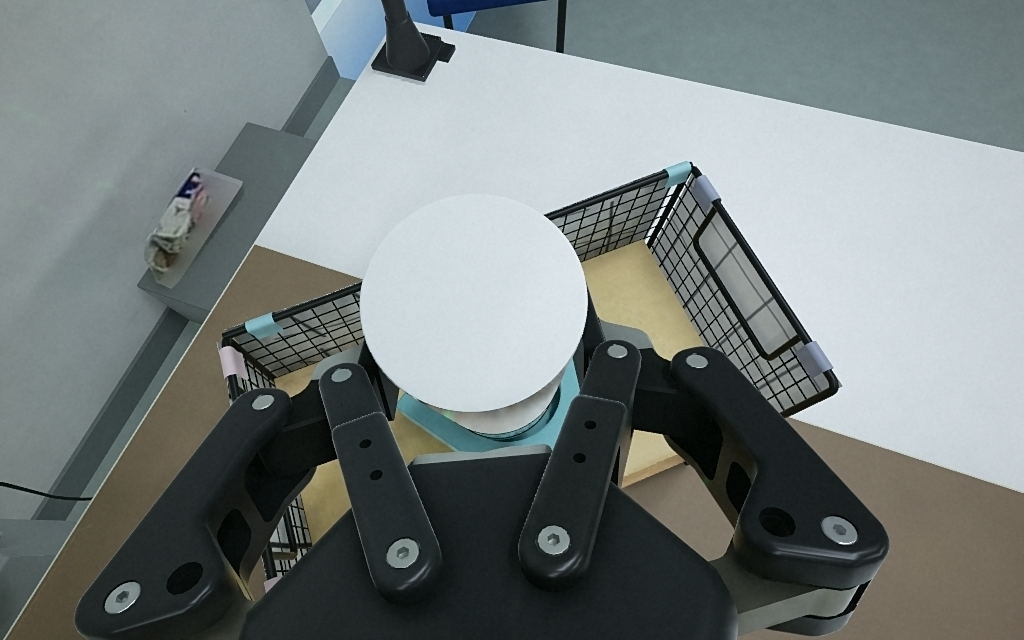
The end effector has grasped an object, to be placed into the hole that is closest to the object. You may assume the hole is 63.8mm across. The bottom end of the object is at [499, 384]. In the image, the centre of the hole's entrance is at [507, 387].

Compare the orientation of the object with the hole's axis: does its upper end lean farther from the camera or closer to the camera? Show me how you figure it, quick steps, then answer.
Leading end at [499, 384]
50 mm back along its center line: [495, 372]
If it were straight, that would be at [492, 357]
The difference has a component of 14.9 px closer to the camera
At about 1.97 px/mm, that's 14.9 / 1.97 = 7.6 mm
Its upper end leans asin(7.6 / 50) = 9° that way, so its leading end points farther from the camera
Answer: Closer

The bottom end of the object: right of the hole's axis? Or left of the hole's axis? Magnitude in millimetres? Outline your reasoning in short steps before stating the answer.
Leading end at [499, 384], hole at [507, 387]
Gap along the axis ≈ 10.5 mm
Pushed straight in, it lands at [500, 389]
Its miss has a component of 6.8 px left
Scale that way ≈ 1.7 px/mm
Offset = 6.8 / 1.7 = 4.0 mm
Answer: 4.0 mm left

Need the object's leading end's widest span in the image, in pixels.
107

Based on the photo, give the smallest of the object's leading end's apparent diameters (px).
106

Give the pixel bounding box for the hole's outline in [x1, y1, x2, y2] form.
[453, 336, 561, 442]

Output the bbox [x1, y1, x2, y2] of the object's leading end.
[446, 332, 552, 439]

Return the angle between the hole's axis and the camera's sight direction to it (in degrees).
16

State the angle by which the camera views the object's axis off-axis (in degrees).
7

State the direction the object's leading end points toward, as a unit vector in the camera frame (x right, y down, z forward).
[0.01, 0.24, 0.97]

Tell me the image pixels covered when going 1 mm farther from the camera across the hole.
1.6

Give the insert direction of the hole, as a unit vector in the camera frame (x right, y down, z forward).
[0.04, 0.38, 0.92]
